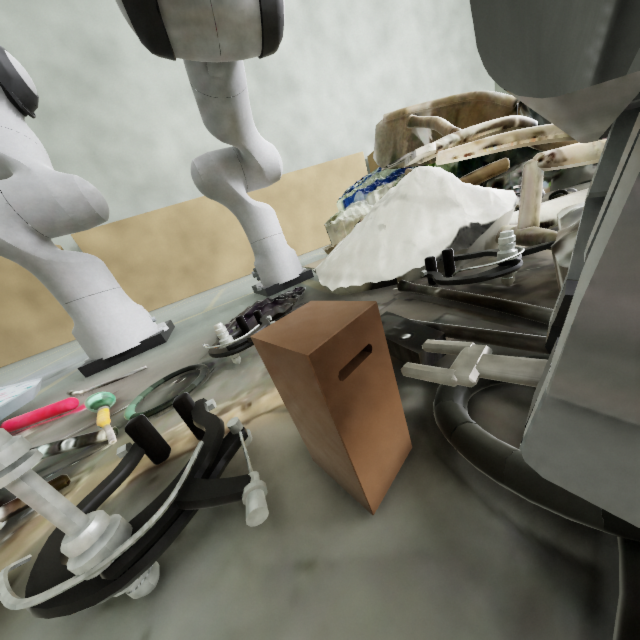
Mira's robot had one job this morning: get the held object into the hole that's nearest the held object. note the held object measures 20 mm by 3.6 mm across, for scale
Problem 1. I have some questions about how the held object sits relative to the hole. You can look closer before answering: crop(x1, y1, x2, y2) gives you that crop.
crop(300, 170, 640, 510)
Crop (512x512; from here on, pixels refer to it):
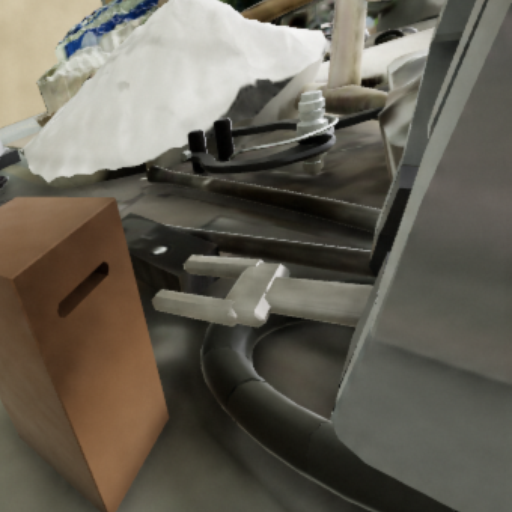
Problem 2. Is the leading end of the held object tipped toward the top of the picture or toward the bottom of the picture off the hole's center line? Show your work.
Leading end at (171, 280)
20 mm back along its center line: (281, 295)
If it were straight, that would be at (282, 303)
The difference has a component of 7.4 px toward the top of the picture
At about 5.69 px/mm, that's 7.4 / 5.69 = 1.3 mm
Its tail end leans asin(1.3 / 20) = 4° that way, so its leading end points toward the bottom of the picture
Answer: Down
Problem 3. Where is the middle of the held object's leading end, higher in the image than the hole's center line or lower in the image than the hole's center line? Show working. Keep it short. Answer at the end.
Leading end at (171, 280), hole at (85, 288)
Gap along the axis ≈ 17.9 mm
Pushed straight in, it lands at (105, 267)
Its miss has a component of 25.3 px toward the top of the picture
Scale that way ≈ 3.88 px/mm
Offset = 25.3 / 3.88 = 6.5 mm
Answer: Higher
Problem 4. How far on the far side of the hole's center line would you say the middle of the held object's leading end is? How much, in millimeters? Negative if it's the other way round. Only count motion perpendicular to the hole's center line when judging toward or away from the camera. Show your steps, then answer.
Leading end at (171, 280), hole at (85, 288)
Gap along the axis ≈ 17.9 mm
Pushed straight in, it lands at (105, 267)
Its miss has a component of 15.4 px to the far side
Scale that way ≈ 2.35 px/mm
Offset = 15.4 / 2.35 = 6.6 mm
Answer: 6.6
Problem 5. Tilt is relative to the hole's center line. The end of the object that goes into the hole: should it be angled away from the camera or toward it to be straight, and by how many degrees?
Toward the camera, 4°
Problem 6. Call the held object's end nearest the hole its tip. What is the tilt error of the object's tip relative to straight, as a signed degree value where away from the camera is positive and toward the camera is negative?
+4°
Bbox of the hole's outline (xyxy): [57, 261, 108, 318]
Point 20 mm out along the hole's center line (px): (161, 309)
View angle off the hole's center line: 52 deg
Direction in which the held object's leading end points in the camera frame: [-0.61, 0.01, 0.79]
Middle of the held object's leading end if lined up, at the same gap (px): (152, 307)
